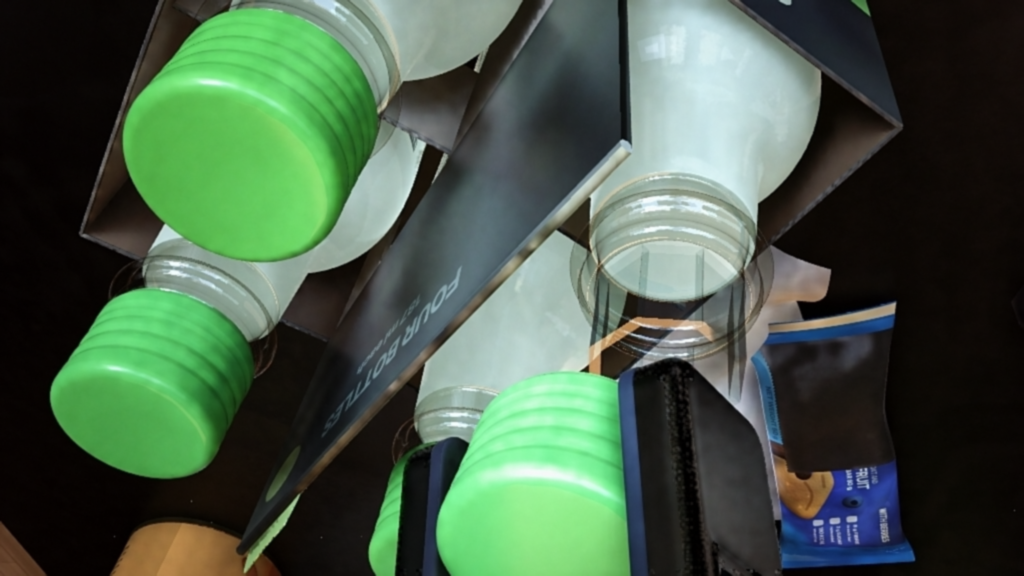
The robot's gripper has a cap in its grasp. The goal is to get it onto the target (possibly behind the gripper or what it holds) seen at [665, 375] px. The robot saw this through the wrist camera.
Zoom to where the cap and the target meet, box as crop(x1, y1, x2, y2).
crop(320, 16, 880, 576)
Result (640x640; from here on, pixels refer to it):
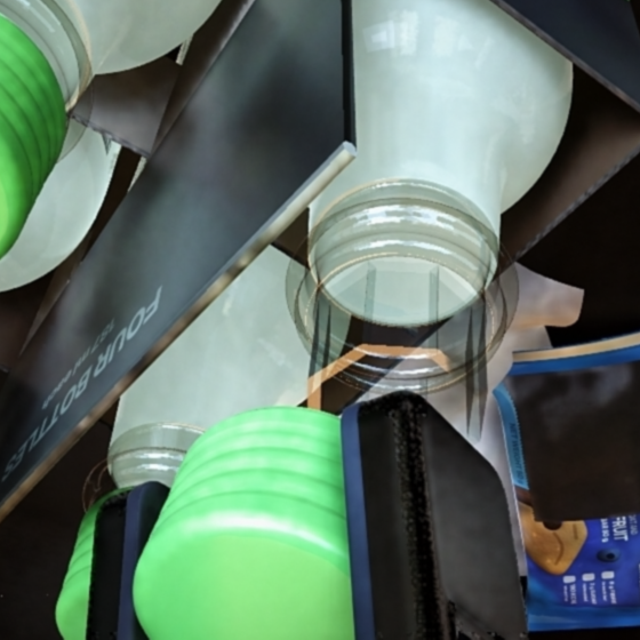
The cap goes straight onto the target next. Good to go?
Not yet. Tilt the cap's rear end 5.5 degrees right and 10.1 degrees away from the camera, pivoting on its leading end. Shift the cap 0.009 m right and 0.002 m towards the camera. Then slide it straight on.
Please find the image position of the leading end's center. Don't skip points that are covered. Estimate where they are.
[299, 503]
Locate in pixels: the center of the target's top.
[394, 410]
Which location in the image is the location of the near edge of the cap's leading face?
[308, 402]
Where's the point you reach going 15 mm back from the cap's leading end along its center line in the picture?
[268, 609]
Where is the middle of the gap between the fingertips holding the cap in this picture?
[295, 485]
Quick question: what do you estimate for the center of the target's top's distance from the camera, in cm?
12.1 cm
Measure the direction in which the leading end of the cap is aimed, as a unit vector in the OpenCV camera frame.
[0.25, -0.50, 0.83]
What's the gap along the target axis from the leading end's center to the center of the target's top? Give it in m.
0.013 m
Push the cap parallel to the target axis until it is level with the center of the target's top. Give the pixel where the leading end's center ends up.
[311, 413]
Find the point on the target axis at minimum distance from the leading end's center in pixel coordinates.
[389, 502]
